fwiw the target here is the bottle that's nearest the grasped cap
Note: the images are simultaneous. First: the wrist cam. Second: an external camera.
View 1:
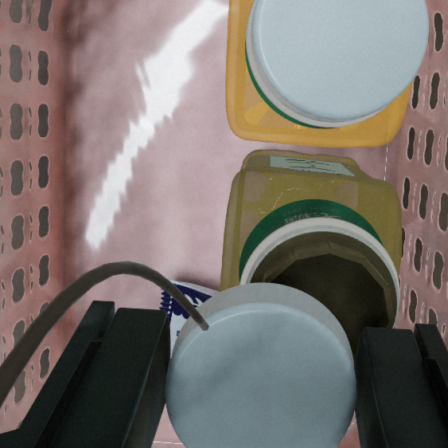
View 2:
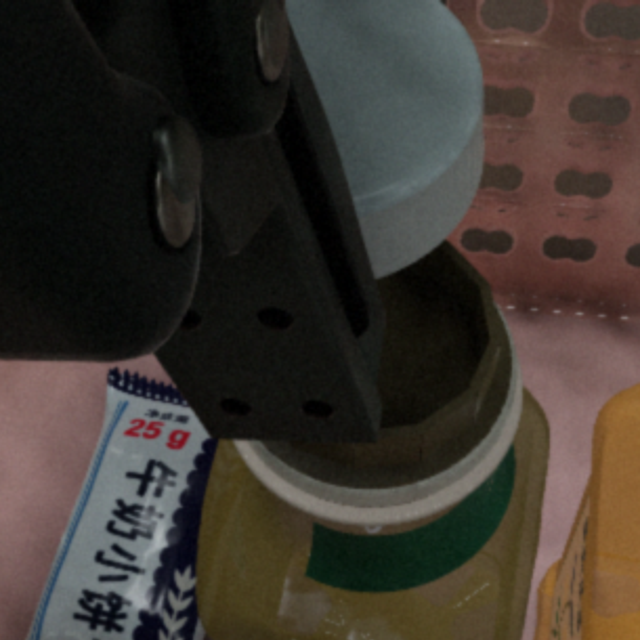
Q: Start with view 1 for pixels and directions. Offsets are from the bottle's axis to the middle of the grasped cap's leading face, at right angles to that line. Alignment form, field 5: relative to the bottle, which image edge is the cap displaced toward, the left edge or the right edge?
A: Left edge
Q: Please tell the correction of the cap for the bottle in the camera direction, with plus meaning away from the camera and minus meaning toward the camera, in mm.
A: -5.1 mm
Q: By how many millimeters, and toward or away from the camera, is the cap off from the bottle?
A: 5.1 mm away from the camera.
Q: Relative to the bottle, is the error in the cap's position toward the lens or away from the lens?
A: Away from the lens
